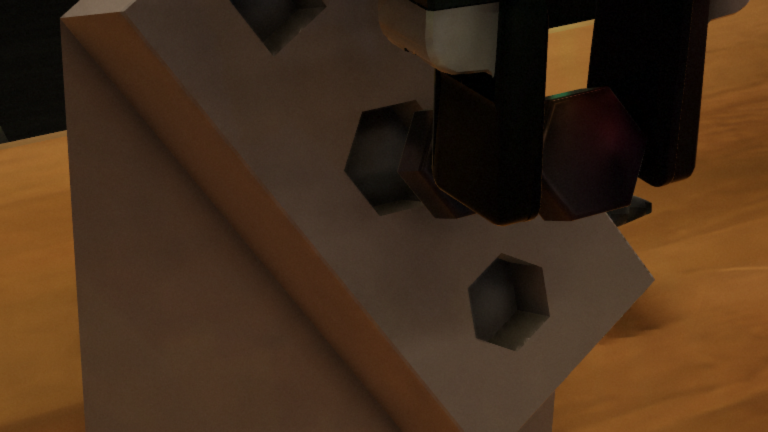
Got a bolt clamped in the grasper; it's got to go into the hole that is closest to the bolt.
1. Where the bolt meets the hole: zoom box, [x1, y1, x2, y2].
[290, 0, 640, 350]
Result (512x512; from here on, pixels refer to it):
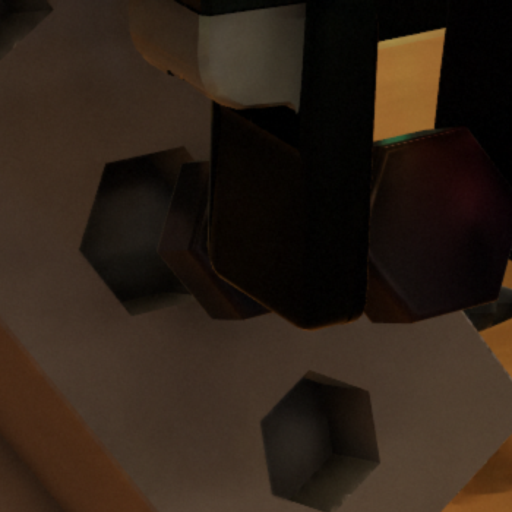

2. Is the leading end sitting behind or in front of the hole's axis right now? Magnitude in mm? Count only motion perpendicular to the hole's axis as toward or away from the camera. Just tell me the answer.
behind, 0.6 mm

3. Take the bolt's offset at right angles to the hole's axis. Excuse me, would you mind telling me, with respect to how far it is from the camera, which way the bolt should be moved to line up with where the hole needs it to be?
Nearer the camera

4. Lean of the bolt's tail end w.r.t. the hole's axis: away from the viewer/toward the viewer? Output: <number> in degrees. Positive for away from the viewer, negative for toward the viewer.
-1

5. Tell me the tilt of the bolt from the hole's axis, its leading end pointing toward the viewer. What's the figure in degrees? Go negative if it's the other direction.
-1

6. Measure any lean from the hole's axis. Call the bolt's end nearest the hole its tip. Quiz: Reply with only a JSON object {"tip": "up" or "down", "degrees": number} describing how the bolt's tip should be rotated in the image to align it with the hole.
{"tip": "up", "degrees": 3}

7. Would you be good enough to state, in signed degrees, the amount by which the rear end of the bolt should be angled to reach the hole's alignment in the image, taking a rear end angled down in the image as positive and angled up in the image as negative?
+3°

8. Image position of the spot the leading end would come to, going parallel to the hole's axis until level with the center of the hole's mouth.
(162, 227)

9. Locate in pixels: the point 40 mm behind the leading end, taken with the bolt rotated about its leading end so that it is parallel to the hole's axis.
(408, 244)

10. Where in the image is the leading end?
(230, 232)

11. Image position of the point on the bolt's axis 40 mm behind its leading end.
(402, 225)

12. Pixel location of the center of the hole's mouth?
(157, 230)

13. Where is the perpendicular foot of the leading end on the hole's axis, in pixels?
(226, 235)

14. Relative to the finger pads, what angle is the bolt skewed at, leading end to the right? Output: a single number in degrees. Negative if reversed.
2

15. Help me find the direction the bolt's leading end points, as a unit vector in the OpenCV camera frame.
[-0.45, -0.01, 0.89]
